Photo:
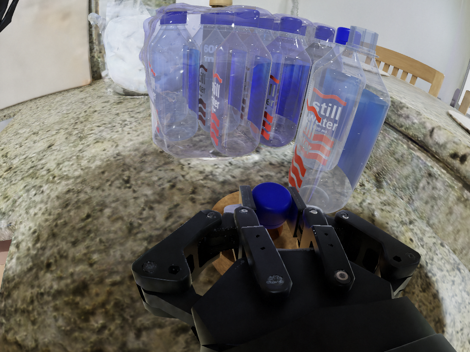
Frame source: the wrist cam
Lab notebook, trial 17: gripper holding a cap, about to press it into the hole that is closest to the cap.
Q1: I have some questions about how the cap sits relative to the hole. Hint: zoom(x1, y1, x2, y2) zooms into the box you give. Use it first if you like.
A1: zoom(210, 180, 310, 280)
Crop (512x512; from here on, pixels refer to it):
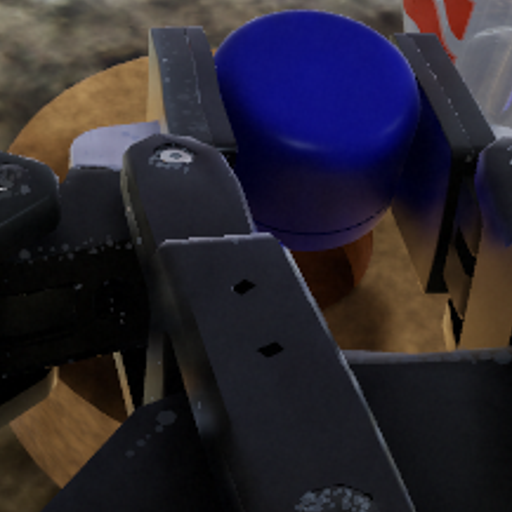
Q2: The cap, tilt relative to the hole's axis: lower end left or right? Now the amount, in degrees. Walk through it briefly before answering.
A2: Lower end at (294, 171)
20 mm back along its center line: (318, 74)
If it were straight, that would be at (322, 70)
The difference has a component of 3.0 px left
At about 7.52 px/mm, that's 3.0 / 7.52 = 0.4 mm
Its upper end leans asin(0.4 / 20) = 1° that way, so its lower end points right
=> 1° right
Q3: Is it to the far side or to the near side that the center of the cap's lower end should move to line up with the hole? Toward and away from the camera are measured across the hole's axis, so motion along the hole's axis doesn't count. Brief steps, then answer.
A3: Lower end at (294, 171), hole at (260, 224)
Gap along the axis ≈ 8.2 mm
Pushed straight in, it lands at (284, 208)
Its miss has a component of 21.9 px to the far side
Scale that way ≈ 5.01 px/mm
Offset = 21.9 / 5.01 = 4.4 mm
=> Near side
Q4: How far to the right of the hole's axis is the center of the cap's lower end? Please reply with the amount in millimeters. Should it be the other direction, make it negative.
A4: 2.8
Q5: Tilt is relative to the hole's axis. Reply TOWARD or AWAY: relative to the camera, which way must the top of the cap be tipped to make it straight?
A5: AWAY
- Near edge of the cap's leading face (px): (274, 248)
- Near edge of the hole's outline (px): (233, 313)
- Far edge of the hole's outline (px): (282, 146)
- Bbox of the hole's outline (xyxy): [144, 141, 373, 318]
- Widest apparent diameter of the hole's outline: 232 px
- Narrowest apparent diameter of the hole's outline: 173 px
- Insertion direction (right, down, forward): [-0.09, 0.78, 0.61]
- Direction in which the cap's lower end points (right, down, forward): [-0.06, 0.76, 0.65]
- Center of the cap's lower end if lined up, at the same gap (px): (269, 187)
